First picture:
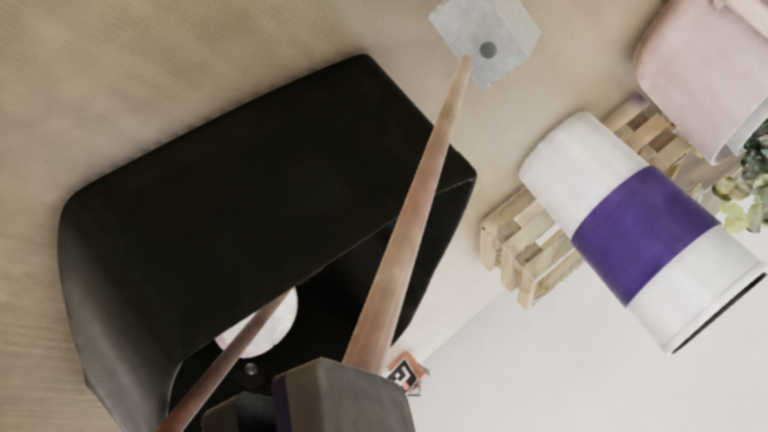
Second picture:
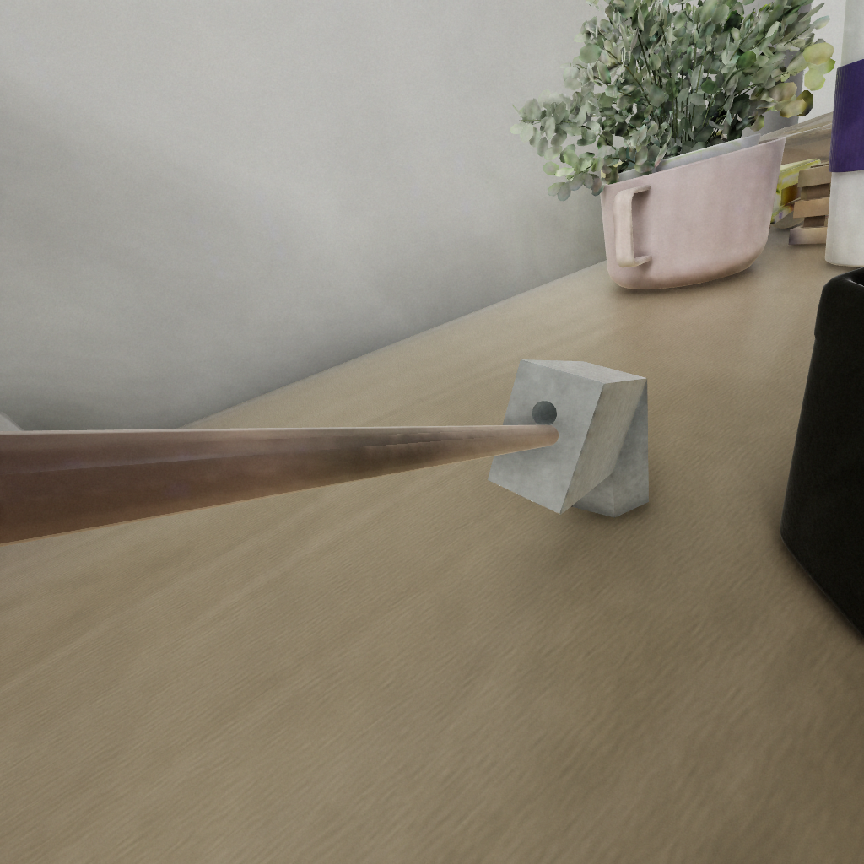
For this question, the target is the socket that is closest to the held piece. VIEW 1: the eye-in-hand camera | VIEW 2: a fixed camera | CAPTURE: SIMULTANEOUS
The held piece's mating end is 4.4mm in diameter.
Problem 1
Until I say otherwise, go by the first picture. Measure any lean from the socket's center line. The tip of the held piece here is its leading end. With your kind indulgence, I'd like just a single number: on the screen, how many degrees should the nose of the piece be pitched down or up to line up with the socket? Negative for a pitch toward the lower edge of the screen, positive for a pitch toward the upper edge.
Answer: -5°

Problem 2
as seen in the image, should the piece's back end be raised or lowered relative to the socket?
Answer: it should be raised.

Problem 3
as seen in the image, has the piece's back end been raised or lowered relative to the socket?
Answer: it's been lowered.

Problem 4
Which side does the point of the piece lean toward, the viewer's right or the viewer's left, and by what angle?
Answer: The viewer's left, 4°

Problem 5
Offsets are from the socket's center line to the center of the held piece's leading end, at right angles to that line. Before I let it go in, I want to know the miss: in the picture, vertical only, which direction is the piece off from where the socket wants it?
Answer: Down

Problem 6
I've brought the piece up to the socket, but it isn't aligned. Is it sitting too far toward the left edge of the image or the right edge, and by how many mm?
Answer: The left edge, 5.2 mm

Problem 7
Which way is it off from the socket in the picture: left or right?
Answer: Left
